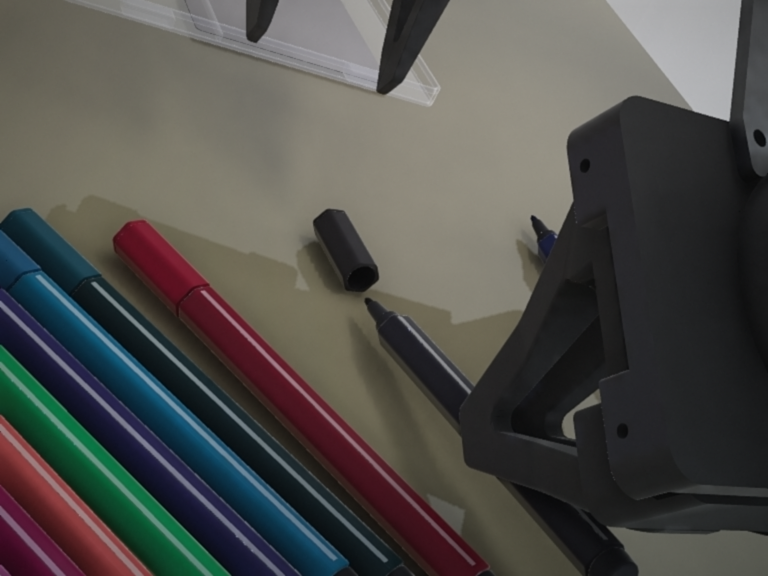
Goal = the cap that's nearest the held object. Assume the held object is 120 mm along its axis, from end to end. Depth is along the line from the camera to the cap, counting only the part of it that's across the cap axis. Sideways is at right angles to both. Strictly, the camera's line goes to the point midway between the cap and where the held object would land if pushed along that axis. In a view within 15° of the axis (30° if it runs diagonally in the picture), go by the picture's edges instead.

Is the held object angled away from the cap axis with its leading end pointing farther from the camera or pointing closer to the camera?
farther
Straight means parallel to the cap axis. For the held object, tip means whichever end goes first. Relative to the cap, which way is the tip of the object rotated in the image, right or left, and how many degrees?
Left, 8 degrees
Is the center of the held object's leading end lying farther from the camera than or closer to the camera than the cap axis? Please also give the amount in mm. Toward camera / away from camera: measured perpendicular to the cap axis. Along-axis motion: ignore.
2.3 mm closer
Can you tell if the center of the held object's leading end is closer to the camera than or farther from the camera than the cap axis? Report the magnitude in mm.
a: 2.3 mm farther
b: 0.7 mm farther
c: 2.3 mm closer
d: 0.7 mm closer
c
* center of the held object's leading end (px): (365, 298)
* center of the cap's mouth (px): (361, 278)
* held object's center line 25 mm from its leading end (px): (408, 345)
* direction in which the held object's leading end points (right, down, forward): [-0.45, -0.48, 0.75]
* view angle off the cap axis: 46 degrees
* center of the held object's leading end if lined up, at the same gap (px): (374, 299)
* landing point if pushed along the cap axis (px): (353, 276)
